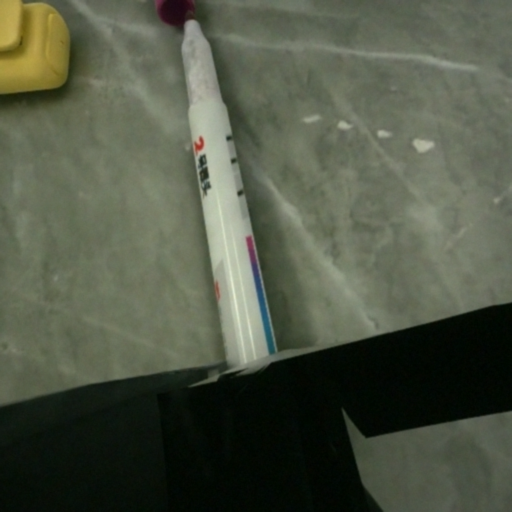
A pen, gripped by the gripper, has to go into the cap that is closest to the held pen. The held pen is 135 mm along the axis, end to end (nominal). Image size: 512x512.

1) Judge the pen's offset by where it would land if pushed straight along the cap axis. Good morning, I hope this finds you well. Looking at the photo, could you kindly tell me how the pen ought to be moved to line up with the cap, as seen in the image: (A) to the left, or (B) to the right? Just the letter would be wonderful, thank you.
A
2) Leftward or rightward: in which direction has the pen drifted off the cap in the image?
Rightward
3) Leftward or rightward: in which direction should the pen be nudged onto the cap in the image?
Leftward
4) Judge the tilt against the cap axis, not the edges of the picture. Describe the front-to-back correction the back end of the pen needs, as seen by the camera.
Leaning away from the camera
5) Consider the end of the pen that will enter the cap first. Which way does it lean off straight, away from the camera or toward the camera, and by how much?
Away from the camera, 8°
